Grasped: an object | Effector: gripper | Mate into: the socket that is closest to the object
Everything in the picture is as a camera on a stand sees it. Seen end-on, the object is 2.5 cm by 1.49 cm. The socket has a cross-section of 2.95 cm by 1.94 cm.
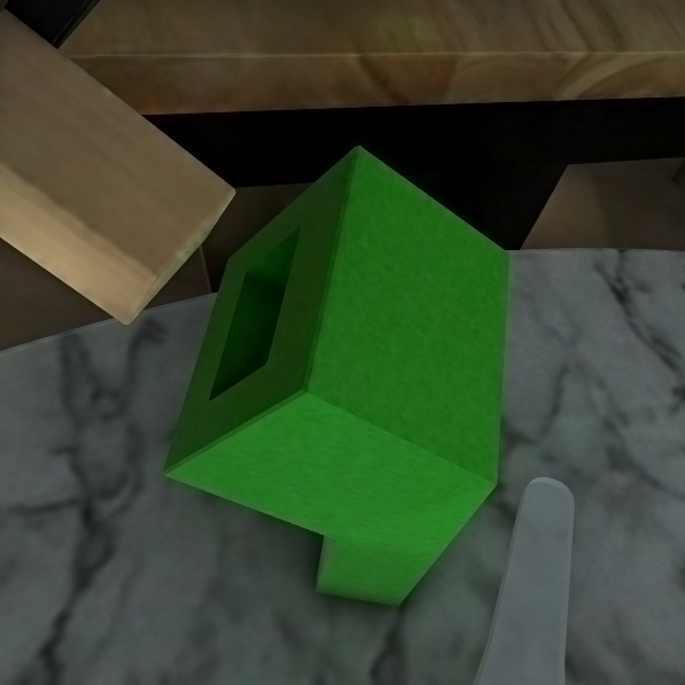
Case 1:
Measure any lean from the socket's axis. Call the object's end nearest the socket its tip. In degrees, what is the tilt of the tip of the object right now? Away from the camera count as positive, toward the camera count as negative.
-17°
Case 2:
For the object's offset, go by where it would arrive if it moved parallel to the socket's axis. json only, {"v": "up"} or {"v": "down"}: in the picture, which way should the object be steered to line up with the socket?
{"v": "down"}
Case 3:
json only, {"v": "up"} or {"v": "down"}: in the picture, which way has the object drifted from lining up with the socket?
{"v": "up"}
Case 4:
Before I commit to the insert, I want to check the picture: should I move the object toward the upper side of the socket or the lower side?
Move it toward the lower side in the picture.
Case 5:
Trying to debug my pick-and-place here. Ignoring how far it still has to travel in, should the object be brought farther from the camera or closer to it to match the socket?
Farther
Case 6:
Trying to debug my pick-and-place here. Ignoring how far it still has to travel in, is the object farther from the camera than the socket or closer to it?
Closer
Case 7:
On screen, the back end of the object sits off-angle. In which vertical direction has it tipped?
Up
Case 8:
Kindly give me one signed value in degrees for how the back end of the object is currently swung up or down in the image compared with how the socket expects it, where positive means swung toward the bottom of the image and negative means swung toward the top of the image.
-9°
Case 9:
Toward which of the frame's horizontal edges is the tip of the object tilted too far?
Toward the bottom edge
